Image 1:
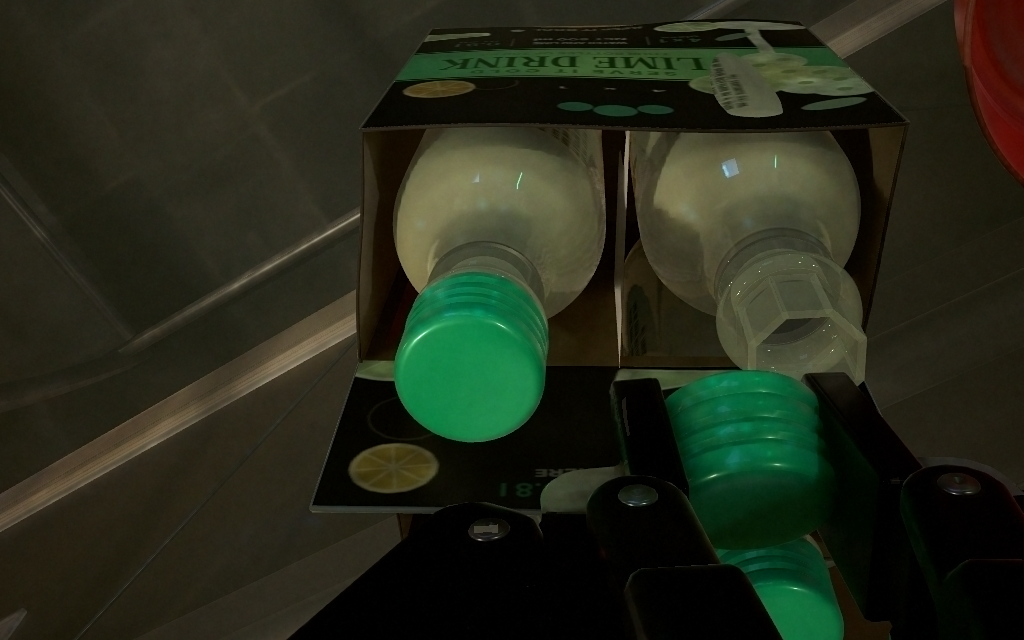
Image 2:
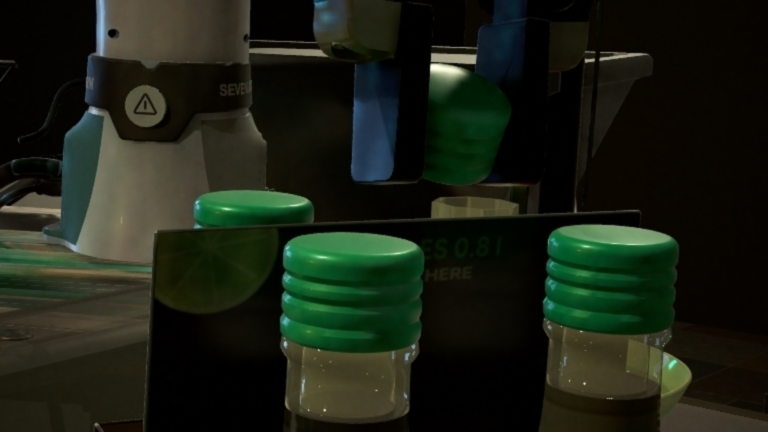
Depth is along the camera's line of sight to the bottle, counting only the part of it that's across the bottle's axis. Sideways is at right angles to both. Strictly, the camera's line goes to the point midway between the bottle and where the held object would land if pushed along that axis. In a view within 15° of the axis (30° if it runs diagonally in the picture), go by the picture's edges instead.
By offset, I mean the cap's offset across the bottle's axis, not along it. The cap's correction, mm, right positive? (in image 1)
13.1 mm
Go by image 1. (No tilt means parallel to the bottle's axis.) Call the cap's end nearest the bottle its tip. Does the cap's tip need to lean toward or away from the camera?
It needs to lean away from the camera.
